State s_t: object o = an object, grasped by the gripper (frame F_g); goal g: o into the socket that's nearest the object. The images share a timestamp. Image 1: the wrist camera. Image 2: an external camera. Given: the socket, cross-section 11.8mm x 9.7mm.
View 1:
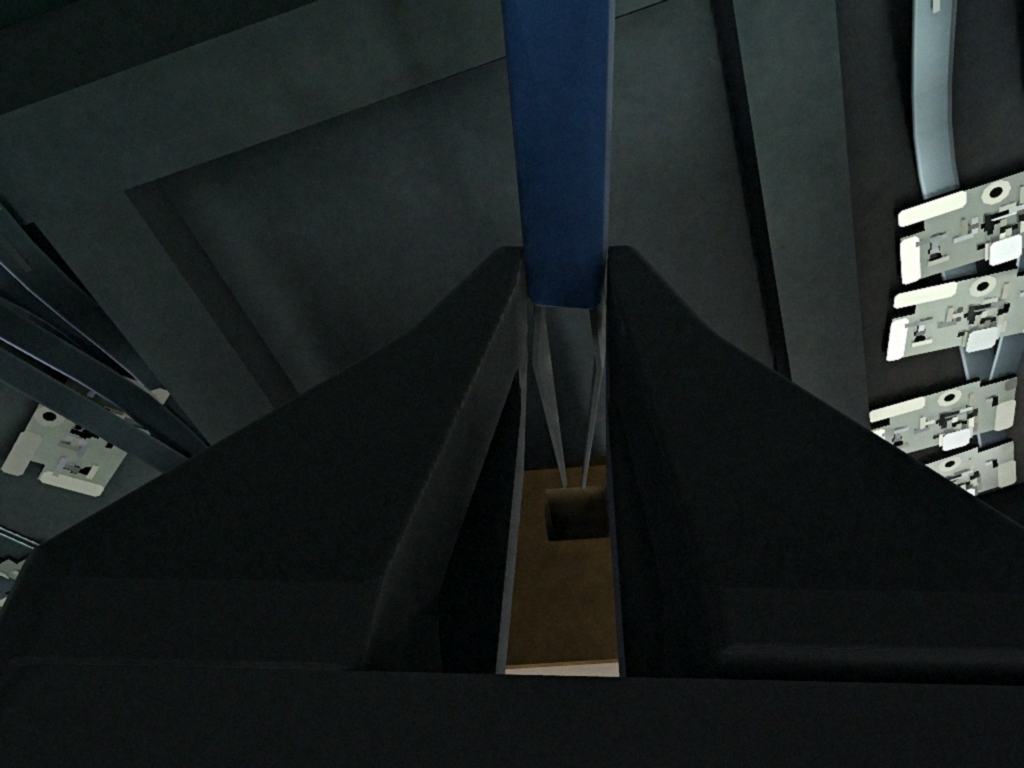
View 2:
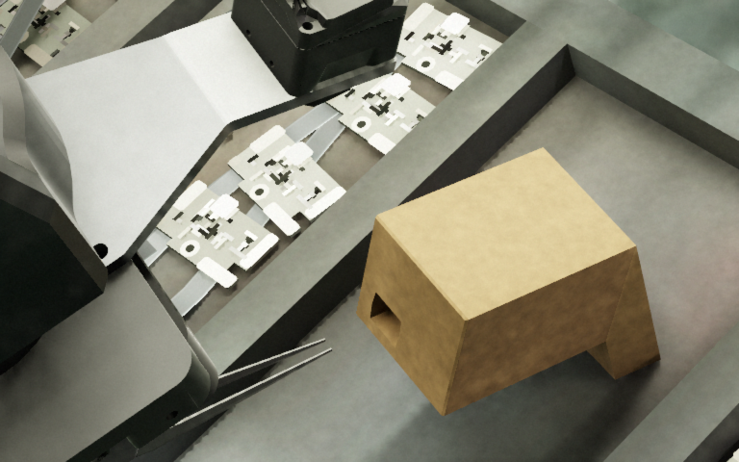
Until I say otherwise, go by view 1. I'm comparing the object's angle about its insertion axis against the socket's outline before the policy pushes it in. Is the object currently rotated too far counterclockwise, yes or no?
No.

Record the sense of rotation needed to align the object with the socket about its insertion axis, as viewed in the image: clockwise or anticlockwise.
anticlockwise

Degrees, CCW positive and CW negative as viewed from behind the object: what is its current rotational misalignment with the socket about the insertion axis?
-9°

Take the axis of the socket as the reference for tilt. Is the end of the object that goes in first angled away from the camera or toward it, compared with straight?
toward

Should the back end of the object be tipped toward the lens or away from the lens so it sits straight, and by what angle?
Toward the lens, 4°

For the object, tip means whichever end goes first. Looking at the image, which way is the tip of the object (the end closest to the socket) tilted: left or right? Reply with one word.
left

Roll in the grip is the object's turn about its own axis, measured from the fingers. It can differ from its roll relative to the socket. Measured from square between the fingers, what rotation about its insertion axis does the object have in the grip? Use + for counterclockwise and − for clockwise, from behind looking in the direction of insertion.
-5°

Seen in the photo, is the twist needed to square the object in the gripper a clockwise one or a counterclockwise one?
It's a counterclockwise twist.
